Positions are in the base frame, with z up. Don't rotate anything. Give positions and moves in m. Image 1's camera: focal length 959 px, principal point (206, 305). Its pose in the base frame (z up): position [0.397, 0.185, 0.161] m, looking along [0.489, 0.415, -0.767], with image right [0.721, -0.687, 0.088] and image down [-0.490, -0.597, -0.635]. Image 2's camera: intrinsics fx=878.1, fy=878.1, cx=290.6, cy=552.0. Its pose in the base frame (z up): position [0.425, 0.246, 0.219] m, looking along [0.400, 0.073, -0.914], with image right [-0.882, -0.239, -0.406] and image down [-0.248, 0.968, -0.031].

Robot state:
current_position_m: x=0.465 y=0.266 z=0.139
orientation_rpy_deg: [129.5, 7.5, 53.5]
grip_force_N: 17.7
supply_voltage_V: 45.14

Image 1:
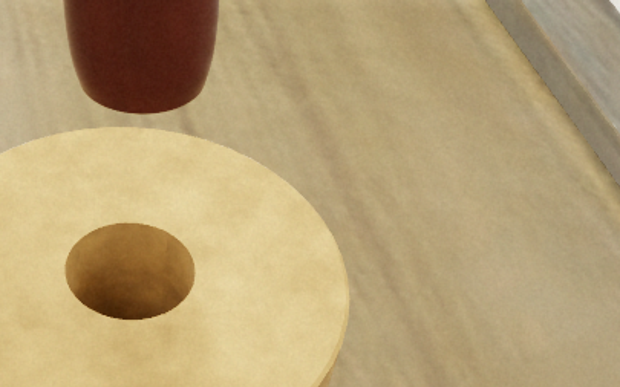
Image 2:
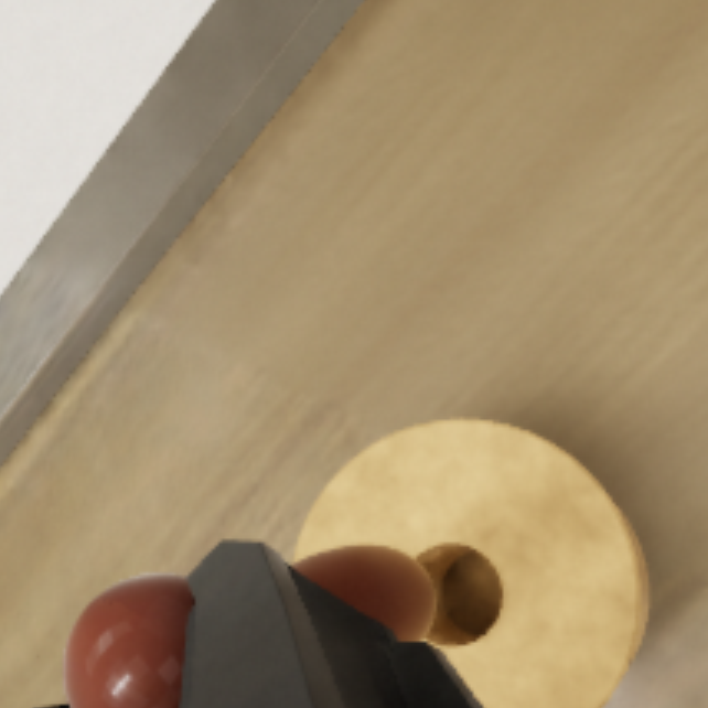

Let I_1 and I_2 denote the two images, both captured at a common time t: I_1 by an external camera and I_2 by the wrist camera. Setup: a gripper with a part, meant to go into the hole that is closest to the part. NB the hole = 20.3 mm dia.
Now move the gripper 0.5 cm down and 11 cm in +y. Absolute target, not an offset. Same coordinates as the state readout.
x=0.465 y=0.376 z=0.134

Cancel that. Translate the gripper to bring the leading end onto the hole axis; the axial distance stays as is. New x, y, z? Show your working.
Now at x=0.465 y=0.266 z=0.139
Move by x=-0.001 y=-0.001 z=0.000
x: 0.465 - 0.001 = 0.464
y: 0.266 - 0.001 = 0.265
z: 0.139 + 0.000 = 0.139
Answer: x=0.464 y=0.265 z=0.139
